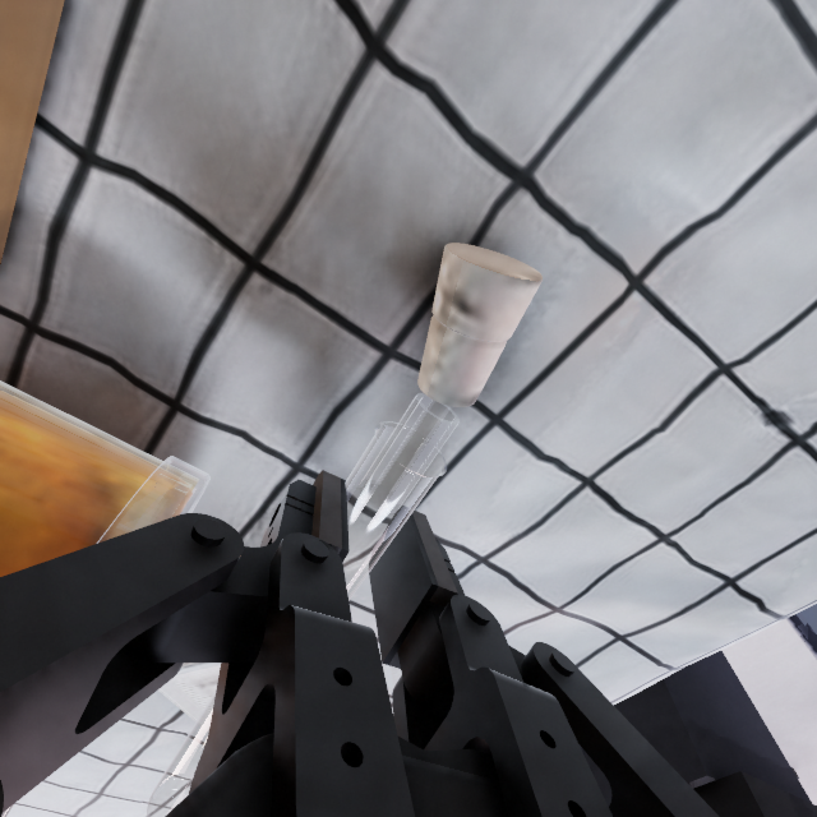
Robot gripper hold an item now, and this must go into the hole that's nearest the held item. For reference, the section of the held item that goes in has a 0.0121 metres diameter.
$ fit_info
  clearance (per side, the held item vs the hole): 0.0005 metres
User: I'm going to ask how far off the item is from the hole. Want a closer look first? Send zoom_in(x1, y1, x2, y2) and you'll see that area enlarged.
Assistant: zoom_in(310, 340, 550, 580)
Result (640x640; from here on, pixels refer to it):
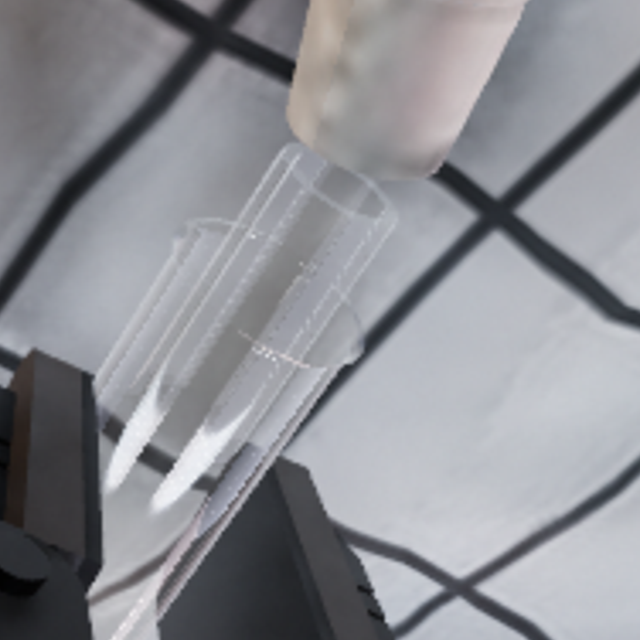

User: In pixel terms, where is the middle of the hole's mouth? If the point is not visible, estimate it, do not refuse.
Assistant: (363, 136)

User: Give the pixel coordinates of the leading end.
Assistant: (340, 184)

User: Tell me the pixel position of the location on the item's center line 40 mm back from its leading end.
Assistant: (135, 490)

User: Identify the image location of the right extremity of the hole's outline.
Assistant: (434, 161)

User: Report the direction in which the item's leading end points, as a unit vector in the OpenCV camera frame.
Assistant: [0.50, -0.79, -0.36]

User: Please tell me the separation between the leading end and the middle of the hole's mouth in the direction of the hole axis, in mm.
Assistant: 4.3 mm

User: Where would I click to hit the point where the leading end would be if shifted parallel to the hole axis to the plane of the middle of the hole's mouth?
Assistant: (355, 144)

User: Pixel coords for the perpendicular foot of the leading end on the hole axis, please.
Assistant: (349, 176)

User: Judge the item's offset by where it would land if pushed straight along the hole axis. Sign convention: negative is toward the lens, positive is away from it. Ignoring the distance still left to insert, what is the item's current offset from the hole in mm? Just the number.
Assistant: -2.0

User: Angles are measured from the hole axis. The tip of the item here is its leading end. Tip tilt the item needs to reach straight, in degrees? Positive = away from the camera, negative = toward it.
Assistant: -9°

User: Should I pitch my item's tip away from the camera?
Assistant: No.

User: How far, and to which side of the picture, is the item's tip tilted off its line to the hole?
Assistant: 13° to the right

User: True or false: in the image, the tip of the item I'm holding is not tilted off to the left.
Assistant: True
